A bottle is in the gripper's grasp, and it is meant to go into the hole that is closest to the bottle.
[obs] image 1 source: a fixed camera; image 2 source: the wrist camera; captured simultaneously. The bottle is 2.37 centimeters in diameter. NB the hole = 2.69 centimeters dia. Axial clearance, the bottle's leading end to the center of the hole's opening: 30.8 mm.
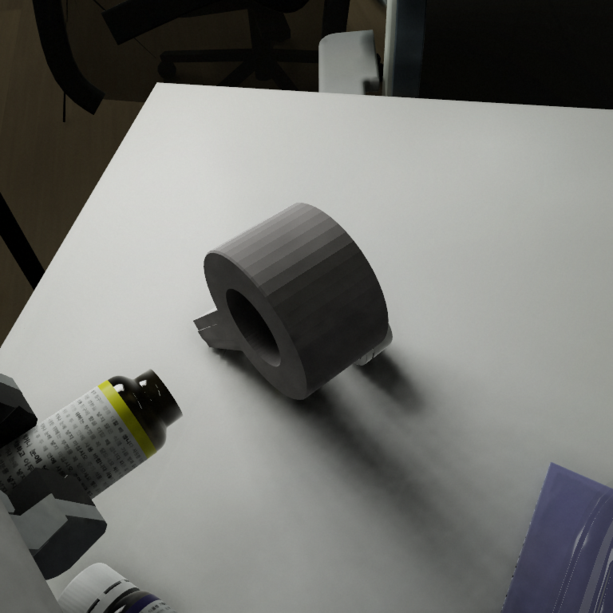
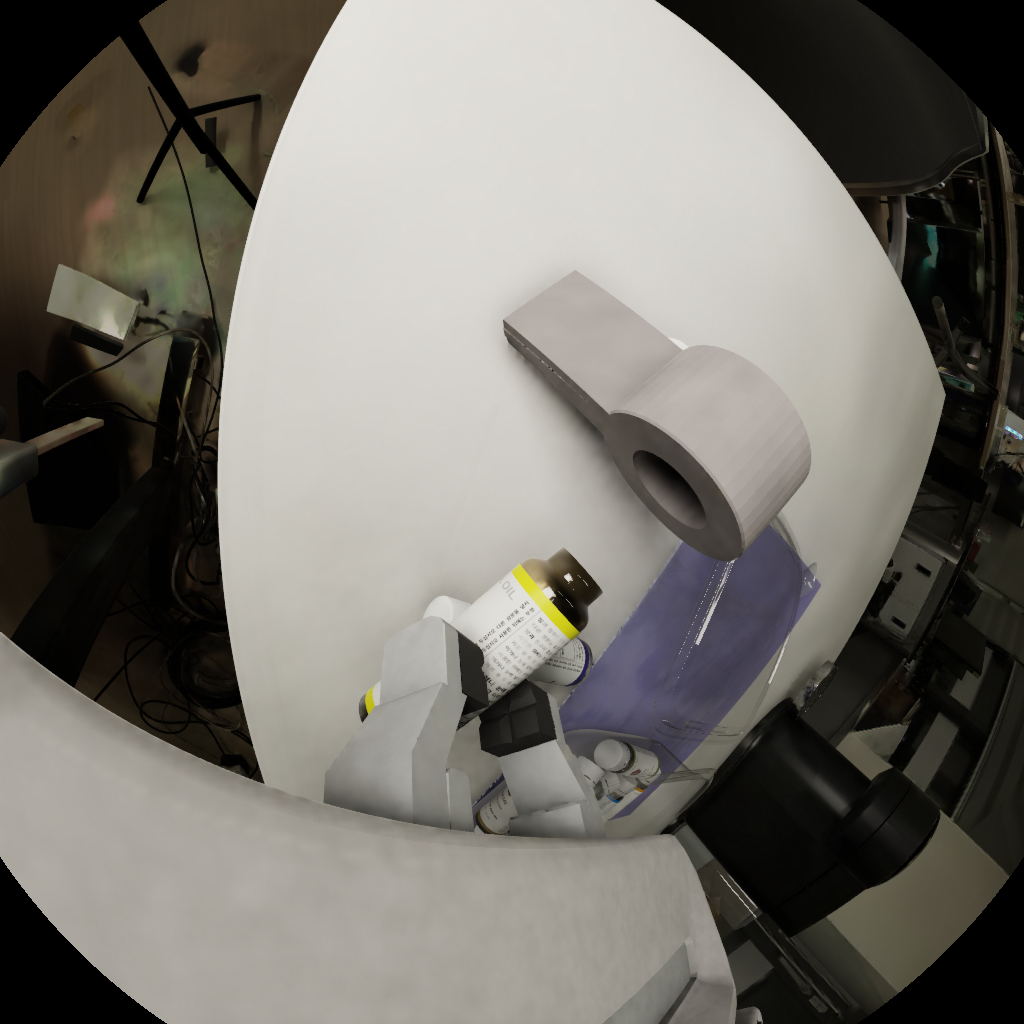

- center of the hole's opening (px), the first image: [252, 328]
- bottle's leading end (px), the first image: [166, 392]
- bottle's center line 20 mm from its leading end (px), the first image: [101, 436]
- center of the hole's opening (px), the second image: [668, 490]
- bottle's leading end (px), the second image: [582, 569]
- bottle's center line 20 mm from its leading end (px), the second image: [523, 620]
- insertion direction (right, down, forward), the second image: [0.76, -0.65, 0.05]
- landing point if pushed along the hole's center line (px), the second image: [666, 492]
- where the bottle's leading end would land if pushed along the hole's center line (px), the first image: [255, 333]
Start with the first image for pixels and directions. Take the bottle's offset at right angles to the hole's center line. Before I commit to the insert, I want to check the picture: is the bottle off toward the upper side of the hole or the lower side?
It's off toward the lower side in the picture.
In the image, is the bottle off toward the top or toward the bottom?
Bottom
